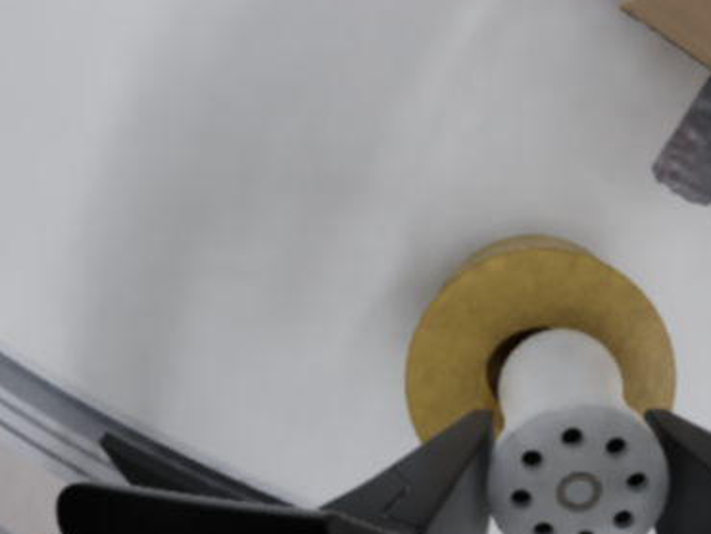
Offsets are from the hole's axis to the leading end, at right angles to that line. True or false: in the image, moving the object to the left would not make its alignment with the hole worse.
True
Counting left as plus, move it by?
4.5 mm
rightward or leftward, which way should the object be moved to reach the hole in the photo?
leftward
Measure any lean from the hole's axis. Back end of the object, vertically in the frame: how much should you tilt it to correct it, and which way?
3°, up
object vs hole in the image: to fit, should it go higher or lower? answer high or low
low
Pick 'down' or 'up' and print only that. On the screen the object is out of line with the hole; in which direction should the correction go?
down
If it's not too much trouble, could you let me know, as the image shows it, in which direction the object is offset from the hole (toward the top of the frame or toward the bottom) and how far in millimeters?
Toward the top of the frame, 0.8 mm
